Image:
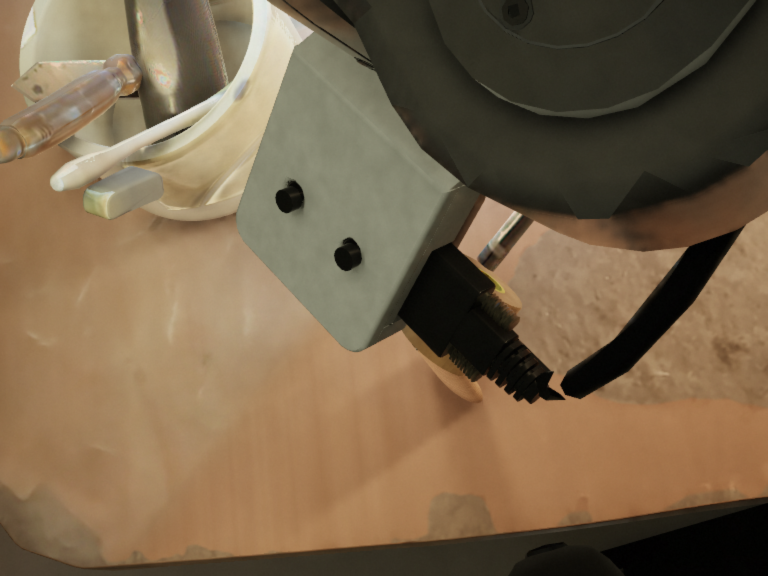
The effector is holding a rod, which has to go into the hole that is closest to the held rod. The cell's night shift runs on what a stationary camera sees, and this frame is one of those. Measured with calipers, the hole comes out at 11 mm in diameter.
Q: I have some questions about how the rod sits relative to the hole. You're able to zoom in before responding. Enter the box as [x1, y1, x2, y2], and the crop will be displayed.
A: [420, 200, 520, 300]
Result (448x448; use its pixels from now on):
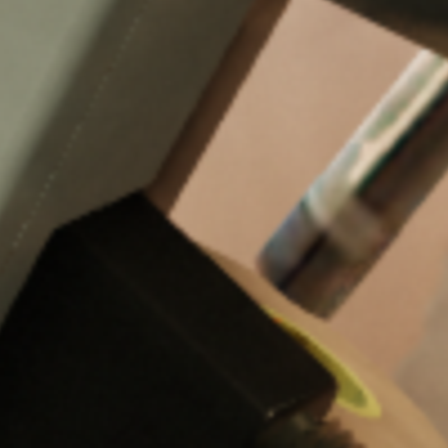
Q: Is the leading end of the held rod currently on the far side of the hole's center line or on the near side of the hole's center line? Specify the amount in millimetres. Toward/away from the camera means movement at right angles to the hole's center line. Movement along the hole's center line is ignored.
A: near side, 1.8 mm
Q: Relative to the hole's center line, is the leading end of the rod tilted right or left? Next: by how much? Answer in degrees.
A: 0°
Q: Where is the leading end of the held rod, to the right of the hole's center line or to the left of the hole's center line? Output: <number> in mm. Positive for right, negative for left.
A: -3.9
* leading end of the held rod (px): (292, 288)
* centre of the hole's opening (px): (306, 357)
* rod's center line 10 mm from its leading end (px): (378, 182)
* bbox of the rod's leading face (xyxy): [253, 256, 332, 320]
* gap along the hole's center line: 3.7 mm
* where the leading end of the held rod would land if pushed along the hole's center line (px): (261, 327)
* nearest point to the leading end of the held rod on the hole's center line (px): (338, 318)
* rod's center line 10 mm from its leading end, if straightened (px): (378, 181)
